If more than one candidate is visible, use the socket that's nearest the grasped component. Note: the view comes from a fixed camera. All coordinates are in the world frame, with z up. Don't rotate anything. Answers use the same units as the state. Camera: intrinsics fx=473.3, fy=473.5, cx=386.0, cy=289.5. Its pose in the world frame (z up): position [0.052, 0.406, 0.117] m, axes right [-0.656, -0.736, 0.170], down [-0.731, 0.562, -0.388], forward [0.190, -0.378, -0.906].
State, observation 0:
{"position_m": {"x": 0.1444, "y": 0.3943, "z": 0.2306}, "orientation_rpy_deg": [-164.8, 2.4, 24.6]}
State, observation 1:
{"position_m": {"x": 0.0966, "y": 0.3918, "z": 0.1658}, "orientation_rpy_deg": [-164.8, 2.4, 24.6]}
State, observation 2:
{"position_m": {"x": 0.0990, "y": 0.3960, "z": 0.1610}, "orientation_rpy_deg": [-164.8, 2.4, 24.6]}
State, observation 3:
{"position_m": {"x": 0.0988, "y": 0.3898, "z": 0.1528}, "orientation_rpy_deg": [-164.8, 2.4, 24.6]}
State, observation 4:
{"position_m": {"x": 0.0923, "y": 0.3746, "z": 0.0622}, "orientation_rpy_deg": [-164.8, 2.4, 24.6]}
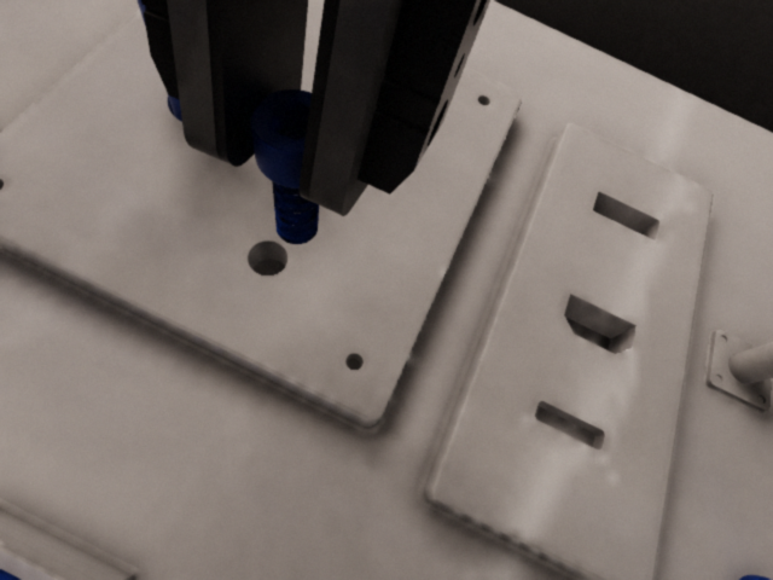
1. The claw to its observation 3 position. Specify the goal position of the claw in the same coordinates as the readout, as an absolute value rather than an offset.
{"x": 0.0988, "y": 0.3898, "z": 0.1528}

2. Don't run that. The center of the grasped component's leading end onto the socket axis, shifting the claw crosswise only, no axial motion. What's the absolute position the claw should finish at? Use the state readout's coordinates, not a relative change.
{"x": 0.0990, "y": 0.3779, "z": 0.0622}
